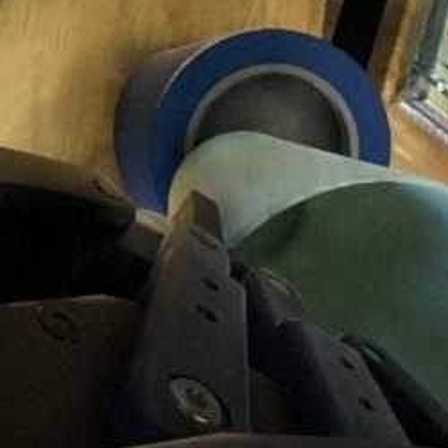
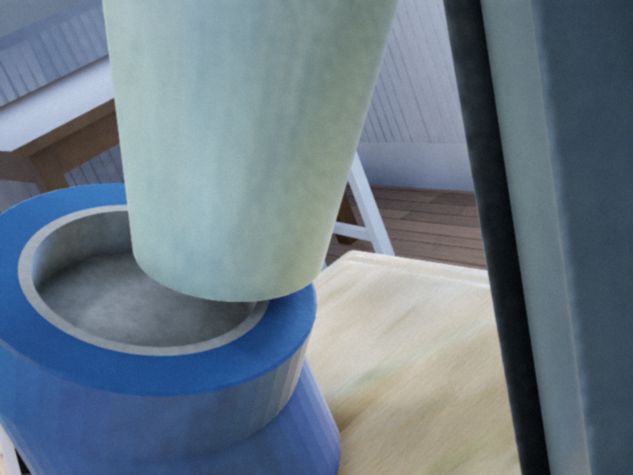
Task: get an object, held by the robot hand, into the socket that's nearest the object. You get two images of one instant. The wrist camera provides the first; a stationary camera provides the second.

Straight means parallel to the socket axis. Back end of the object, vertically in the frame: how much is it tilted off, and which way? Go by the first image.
2°, down
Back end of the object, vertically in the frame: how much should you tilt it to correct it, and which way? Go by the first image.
2°, up
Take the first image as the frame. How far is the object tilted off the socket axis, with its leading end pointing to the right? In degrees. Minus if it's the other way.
-8
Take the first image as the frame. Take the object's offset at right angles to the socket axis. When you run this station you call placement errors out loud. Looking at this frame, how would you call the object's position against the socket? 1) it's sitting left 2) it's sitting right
1
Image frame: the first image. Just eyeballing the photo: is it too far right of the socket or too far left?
It's too far left.
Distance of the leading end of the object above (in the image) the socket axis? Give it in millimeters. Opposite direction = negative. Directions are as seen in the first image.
-17.6
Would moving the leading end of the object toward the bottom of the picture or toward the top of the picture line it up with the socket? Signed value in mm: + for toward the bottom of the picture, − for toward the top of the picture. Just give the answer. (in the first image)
-17.6
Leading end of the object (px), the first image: (238, 199)
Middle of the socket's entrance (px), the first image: (273, 151)
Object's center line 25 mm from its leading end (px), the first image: (253, 219)
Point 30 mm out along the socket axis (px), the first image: (283, 168)
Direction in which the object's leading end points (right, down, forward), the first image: [-0.26, -0.12, 0.96]
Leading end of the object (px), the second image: (229, 254)
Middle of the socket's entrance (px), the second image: (148, 272)
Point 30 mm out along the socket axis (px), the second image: (161, 183)
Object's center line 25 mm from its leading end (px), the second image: (235, 176)
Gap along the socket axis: 6.5 mm
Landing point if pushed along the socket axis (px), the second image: (225, 272)
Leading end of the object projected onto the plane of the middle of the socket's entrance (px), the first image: (237, 194)
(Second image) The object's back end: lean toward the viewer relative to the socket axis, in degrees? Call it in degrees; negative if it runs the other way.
-6
